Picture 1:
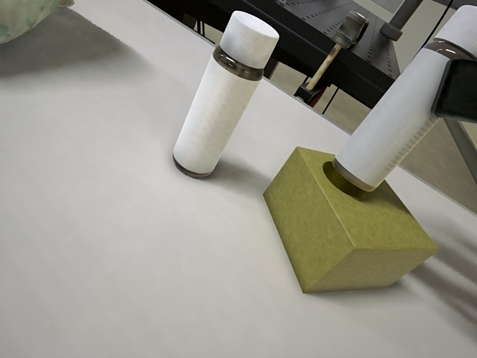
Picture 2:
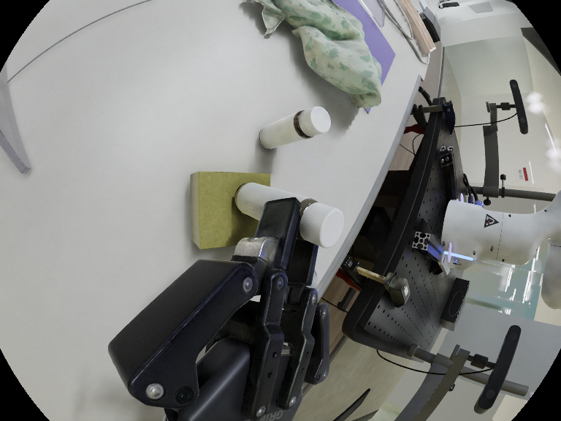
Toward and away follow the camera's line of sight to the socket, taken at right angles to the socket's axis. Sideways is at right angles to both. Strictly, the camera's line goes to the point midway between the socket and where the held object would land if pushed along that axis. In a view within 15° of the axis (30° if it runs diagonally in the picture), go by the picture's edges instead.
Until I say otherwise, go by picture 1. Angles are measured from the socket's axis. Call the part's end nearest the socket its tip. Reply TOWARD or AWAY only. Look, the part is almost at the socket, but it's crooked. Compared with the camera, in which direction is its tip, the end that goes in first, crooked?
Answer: TOWARD
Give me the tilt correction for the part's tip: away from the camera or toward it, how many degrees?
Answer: Away from the camera, 13°
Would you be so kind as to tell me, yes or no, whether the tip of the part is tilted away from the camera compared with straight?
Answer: No
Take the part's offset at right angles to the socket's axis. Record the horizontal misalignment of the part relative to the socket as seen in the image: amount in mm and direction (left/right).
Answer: 1.6 mm right
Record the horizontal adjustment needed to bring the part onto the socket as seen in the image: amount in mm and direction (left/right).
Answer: 1.6 mm left
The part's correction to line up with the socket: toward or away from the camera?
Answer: Away
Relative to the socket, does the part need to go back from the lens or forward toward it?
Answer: Back from the lens, 2.6 mm.
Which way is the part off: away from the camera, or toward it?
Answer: toward
